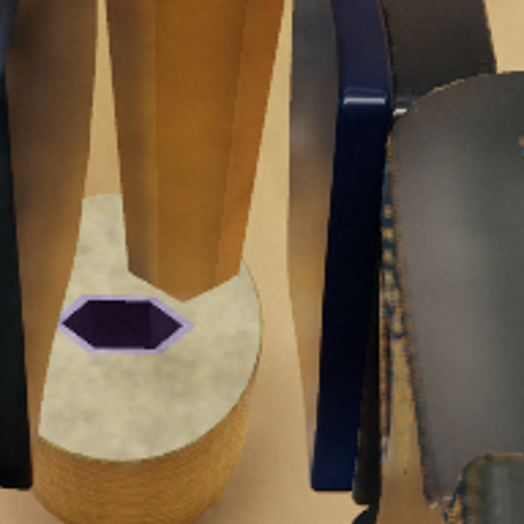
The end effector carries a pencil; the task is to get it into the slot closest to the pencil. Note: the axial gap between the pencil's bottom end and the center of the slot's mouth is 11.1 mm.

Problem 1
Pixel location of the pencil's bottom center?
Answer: (182, 301)
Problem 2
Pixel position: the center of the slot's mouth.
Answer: (122, 324)
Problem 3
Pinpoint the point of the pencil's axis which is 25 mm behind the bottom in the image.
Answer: (184, 253)
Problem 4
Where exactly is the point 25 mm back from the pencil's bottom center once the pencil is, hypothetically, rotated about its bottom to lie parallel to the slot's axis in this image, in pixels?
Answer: (185, 231)
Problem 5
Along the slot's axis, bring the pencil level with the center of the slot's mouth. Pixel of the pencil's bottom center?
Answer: (181, 327)
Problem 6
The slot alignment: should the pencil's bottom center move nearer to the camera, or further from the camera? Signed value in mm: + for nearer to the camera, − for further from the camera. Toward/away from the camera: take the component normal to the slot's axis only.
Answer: -0.5
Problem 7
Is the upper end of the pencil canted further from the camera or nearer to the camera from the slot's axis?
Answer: Nearer
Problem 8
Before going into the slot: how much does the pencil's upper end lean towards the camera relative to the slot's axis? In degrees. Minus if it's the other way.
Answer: 6
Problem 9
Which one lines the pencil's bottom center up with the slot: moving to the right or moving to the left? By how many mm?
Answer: 7.3 mm left
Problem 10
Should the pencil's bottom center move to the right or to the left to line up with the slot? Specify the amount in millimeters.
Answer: 7.3 mm left
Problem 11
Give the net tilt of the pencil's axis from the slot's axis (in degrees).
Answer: 6
